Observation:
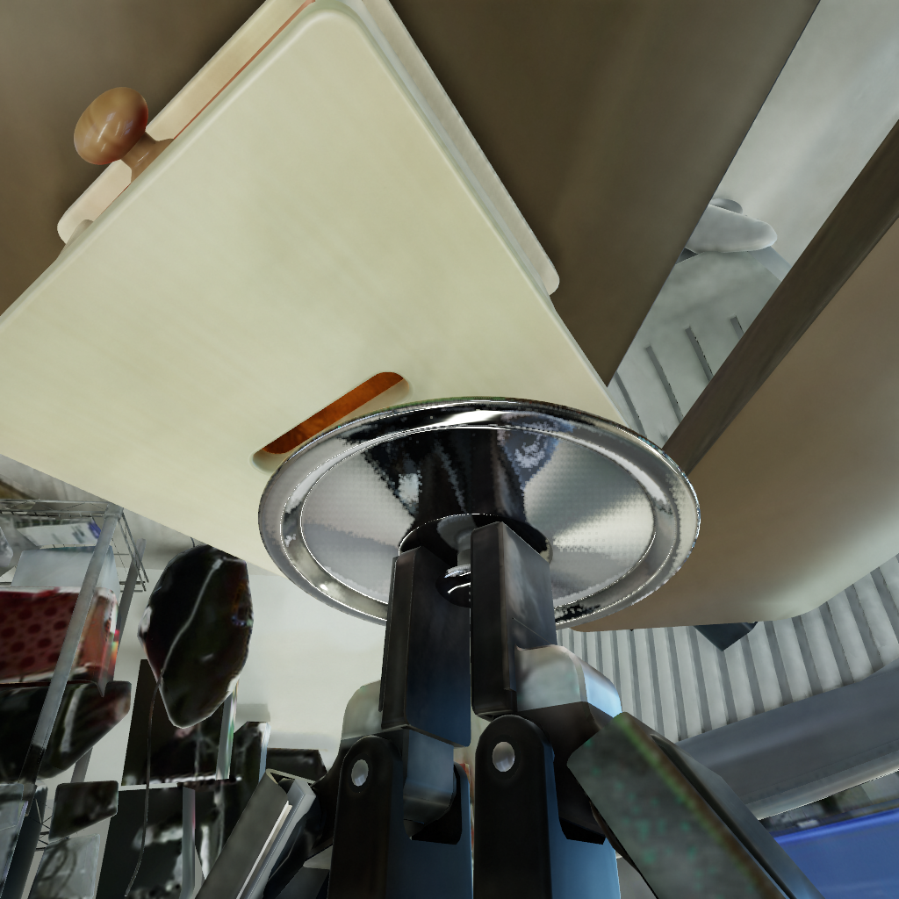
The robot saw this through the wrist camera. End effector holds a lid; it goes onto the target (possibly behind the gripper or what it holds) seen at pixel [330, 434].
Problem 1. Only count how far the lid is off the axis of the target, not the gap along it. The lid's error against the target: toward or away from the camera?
Toward
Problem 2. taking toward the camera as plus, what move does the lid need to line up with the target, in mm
-12 mm
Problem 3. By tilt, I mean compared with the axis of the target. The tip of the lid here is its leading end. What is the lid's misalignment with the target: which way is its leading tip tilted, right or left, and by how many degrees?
Right, 9 degrees
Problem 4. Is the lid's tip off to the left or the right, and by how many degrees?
The right, 9°
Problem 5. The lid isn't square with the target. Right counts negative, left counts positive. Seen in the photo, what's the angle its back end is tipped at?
9°
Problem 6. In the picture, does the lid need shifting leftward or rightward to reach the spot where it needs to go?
It needs shifting leftward.
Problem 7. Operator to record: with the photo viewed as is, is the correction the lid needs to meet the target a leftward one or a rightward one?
Leftward
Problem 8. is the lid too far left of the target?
no
